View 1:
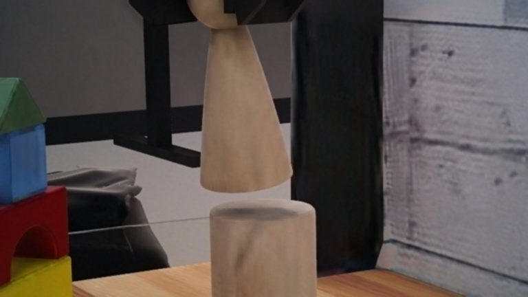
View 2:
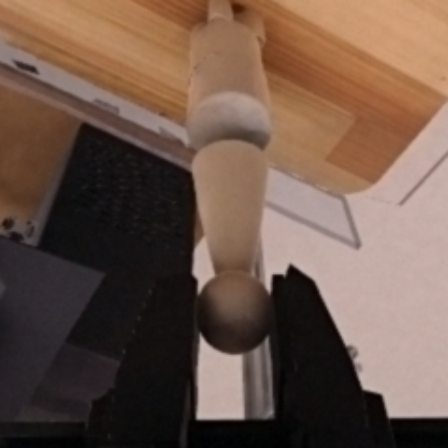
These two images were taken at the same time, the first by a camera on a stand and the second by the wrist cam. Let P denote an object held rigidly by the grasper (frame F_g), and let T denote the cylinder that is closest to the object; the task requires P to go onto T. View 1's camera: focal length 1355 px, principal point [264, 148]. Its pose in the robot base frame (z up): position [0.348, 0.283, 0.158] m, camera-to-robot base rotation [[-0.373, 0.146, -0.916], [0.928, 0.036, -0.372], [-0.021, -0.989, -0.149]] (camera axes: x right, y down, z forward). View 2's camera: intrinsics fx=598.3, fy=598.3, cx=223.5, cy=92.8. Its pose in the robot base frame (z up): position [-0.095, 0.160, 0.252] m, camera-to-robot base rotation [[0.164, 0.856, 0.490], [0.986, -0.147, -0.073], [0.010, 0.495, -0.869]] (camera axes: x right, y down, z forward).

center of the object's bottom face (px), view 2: [230, 167]
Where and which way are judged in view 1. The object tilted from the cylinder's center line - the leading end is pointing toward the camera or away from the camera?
away
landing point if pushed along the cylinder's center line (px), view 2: [229, 150]
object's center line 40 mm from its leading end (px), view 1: [229, 30]
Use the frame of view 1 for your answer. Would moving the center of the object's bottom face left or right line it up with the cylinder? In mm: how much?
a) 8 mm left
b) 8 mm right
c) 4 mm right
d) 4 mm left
c
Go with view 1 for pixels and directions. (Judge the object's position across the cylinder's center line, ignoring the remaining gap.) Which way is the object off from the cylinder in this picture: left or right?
left
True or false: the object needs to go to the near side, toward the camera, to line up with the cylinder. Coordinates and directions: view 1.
False
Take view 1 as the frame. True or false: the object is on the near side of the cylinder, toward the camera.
True
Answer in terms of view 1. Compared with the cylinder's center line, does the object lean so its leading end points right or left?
right
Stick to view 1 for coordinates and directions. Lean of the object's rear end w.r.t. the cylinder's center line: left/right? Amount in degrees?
left, 5 deg
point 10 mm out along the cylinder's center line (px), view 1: [261, 171]
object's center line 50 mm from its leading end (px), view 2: [234, 309]
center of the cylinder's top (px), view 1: [262, 207]
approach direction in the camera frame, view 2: [-0.01, -0.50, 0.87]
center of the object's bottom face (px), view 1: [246, 177]
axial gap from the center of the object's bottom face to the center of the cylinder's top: 10 mm
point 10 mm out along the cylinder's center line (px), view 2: [230, 148]
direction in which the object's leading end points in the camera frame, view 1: [0.11, 0.95, 0.29]
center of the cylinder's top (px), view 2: [229, 130]
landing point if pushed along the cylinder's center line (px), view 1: [247, 212]
